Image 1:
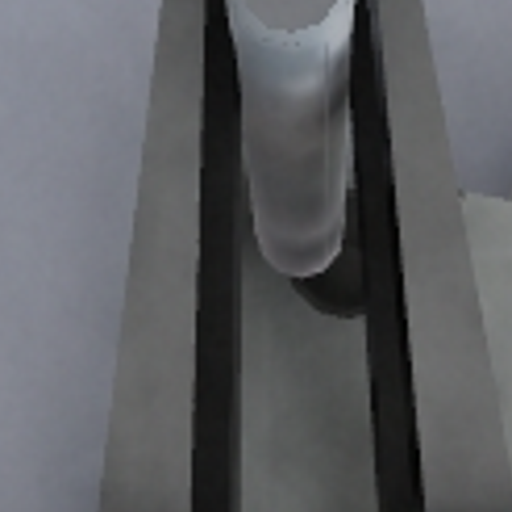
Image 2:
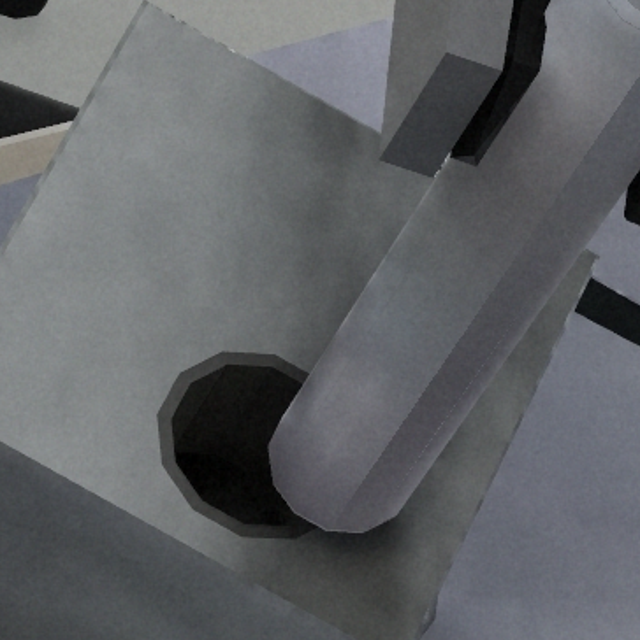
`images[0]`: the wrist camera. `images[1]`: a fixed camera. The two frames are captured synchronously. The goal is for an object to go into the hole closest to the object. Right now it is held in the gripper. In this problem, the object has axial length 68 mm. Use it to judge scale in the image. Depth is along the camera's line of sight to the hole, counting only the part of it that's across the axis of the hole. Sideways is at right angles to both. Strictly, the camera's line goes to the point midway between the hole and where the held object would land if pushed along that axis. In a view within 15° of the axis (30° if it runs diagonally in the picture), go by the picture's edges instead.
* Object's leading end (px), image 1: x=299, y=232
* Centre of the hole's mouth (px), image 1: x=344, y=250
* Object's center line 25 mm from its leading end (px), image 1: x=297, y=162
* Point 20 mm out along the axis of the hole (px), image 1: x=348, y=183
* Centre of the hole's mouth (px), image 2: x=258, y=444
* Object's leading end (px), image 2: x=332, y=475
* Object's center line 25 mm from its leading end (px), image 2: x=444, y=309
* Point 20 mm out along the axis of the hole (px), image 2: x=336, y=328
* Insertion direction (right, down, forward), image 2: [-0.30, 0.44, 0.85]
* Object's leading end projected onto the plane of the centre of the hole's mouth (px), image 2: x=326, y=485
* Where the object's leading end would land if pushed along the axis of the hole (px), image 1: x=299, y=238
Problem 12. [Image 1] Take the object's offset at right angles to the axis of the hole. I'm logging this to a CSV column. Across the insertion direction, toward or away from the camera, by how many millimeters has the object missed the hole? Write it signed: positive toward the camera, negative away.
-1.3
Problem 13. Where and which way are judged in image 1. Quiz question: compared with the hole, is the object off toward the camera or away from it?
Away from it
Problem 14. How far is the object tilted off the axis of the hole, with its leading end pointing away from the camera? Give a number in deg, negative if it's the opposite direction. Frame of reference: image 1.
5
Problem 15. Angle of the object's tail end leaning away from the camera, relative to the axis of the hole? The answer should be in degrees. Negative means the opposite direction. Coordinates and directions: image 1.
-5
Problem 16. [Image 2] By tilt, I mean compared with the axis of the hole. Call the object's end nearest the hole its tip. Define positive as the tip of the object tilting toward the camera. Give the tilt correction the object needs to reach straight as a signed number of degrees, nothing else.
-5
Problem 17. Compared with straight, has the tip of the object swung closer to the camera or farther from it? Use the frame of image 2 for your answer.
closer
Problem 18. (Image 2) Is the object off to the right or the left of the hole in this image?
The right
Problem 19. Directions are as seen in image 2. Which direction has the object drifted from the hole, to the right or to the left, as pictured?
It has drifted to the right.
